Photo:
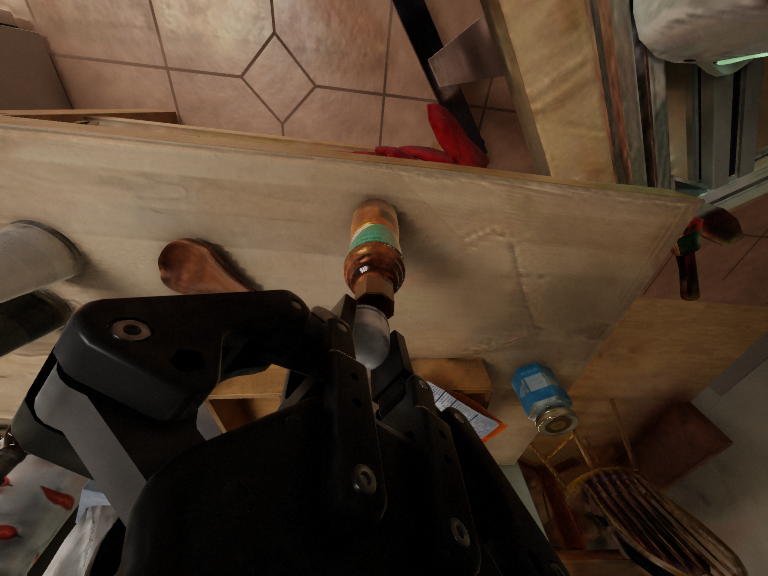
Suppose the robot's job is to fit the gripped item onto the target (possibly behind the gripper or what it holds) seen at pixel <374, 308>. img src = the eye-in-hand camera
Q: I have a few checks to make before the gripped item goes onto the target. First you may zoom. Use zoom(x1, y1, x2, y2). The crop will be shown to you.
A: zoom(330, 270, 430, 370)
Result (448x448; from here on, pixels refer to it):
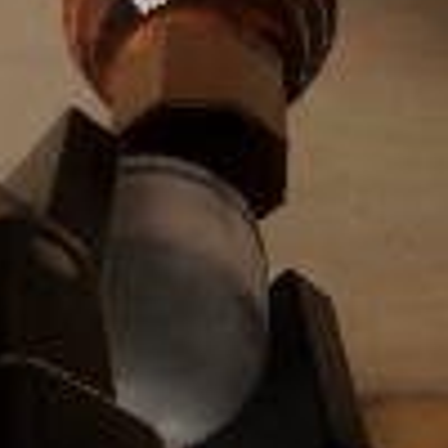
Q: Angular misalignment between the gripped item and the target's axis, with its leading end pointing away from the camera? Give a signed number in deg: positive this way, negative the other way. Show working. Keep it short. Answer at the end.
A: Leading end at (146, 264)
20 mm back along its center line: (142, 351)
If it were straight, that would be at (139, 386)
The difference has a component of 31.4 px toward the camera
At about 6.54 px/mm, that's 31.4 / 6.54 = 4.8 mm
Its tail end leans asin(4.8 / 20) = 14° that way, so its leading end points away from the camera
Final answer: 14
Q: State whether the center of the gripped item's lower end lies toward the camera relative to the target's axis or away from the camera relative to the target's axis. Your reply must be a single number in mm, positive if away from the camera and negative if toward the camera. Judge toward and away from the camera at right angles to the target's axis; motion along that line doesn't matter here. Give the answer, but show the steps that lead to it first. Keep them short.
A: Leading end at (146, 264), target at (197, 173)
Gap along the axis ≈ 9.4 mm
Pushed straight on, it lands at (149, 215)
Its miss has a component of 44.3 px away from the camera
Scale that way ≈ 6.16 px/mm
Offset = 44.3 / 6.16 = 7.2 mm
Final answer: 7.2
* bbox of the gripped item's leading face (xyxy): [25, 153, 266, 368]
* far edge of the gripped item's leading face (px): (143, 368)
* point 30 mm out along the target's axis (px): (195, 344)
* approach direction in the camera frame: [-0.02, -0.55, 0.84]
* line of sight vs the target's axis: 37 deg
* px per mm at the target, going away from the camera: 6.3
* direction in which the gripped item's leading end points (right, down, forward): [-0.05, -0.33, 0.94]
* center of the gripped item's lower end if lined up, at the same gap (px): (197, 220)
